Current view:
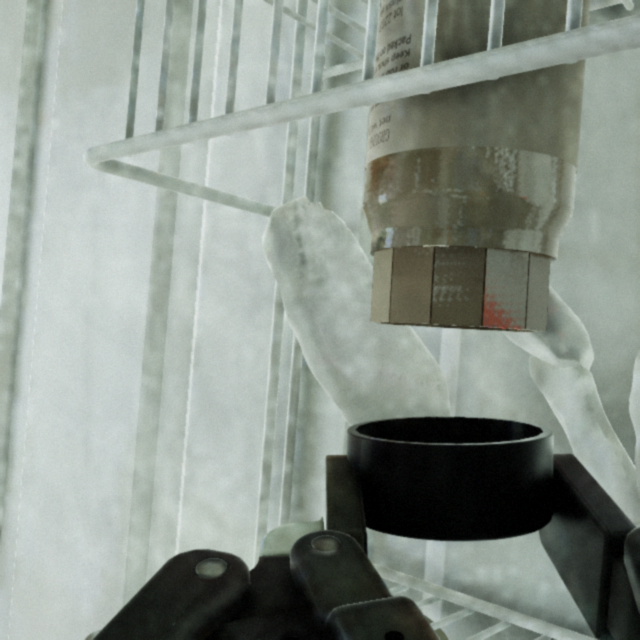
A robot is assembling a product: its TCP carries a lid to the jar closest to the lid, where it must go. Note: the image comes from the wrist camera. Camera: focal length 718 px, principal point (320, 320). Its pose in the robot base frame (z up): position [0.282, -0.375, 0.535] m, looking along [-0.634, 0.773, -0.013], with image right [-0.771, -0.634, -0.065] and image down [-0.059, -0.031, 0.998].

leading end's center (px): (447, 428)
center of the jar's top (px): (456, 327)
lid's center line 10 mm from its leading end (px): (448, 473)
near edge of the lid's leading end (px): (446, 445)
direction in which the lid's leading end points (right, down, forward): [-0.02, -1.00, 0.01]
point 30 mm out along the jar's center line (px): (448, 460)
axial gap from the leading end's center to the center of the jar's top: 22.5 mm
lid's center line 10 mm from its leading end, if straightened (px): (444, 473)
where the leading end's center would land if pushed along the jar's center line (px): (453, 327)
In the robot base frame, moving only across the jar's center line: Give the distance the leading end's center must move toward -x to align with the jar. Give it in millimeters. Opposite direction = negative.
2.7
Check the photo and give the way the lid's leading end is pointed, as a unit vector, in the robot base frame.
[0.07, 0.05, -1.00]
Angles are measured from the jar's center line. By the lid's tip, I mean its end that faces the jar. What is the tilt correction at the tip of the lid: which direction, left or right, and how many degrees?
Right, 5°
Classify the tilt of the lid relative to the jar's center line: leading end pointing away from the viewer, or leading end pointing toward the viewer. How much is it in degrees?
1° toward
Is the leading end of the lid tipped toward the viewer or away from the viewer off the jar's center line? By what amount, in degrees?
1° toward
